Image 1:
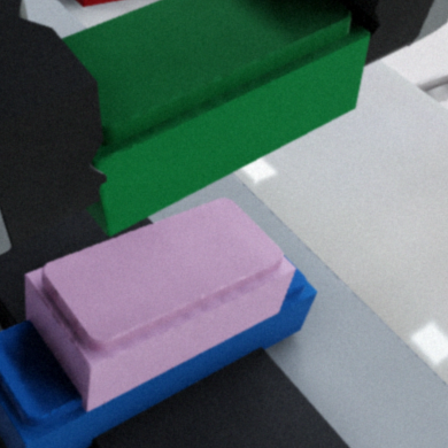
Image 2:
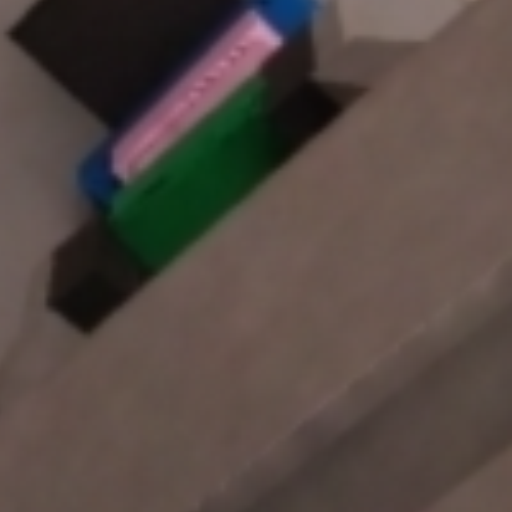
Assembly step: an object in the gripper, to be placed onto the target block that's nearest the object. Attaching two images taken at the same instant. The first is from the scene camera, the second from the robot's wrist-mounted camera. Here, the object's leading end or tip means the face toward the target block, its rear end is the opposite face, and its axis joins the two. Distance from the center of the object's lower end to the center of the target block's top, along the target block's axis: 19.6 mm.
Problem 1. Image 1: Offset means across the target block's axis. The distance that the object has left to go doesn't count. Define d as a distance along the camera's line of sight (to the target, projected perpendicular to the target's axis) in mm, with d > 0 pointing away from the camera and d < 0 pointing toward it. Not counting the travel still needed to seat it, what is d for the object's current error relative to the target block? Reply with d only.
2.4
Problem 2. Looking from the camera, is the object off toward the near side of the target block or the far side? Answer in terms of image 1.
Far side
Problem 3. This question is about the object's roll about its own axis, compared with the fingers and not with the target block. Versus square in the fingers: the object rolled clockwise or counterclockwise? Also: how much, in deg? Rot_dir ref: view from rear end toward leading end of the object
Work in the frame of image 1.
1° clockwise
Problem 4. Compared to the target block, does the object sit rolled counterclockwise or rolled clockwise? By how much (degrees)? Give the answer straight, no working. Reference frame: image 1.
1° clockwise
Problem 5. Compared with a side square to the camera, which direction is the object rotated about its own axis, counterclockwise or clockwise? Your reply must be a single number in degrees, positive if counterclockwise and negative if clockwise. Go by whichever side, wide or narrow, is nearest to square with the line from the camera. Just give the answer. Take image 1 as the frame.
+33
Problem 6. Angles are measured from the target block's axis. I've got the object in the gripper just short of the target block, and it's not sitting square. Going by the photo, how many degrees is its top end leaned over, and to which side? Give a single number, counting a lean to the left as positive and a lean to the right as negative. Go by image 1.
10°
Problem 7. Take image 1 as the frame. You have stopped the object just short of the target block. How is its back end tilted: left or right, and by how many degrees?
Left, 10°
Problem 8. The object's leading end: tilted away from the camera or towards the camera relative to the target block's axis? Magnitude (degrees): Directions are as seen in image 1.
7° away
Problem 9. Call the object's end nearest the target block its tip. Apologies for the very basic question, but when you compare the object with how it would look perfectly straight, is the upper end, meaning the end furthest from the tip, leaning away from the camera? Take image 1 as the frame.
No
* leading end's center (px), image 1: [199, 125]
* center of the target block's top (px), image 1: [170, 260]
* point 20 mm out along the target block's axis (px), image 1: [195, 134]
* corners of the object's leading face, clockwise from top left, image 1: [32, 143], [268, 38], [357, 107], [108, 237]
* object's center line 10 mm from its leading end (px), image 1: [196, 46]
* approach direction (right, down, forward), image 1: [-0.20, 0.67, 0.72]
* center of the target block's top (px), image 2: [222, 136]
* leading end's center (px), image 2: [235, 163]
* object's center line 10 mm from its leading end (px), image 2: [228, 196]
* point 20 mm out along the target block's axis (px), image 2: [234, 180]
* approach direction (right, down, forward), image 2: [-0.02, -0.14, 0.99]
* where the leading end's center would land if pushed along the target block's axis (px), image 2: [223, 121]
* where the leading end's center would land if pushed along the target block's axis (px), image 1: [174, 247]
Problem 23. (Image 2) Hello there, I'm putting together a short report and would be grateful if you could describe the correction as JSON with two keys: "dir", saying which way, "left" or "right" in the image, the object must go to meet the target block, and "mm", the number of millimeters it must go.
{"dir": "left", "mm": 0.7}
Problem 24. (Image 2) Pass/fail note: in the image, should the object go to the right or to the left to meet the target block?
To the left
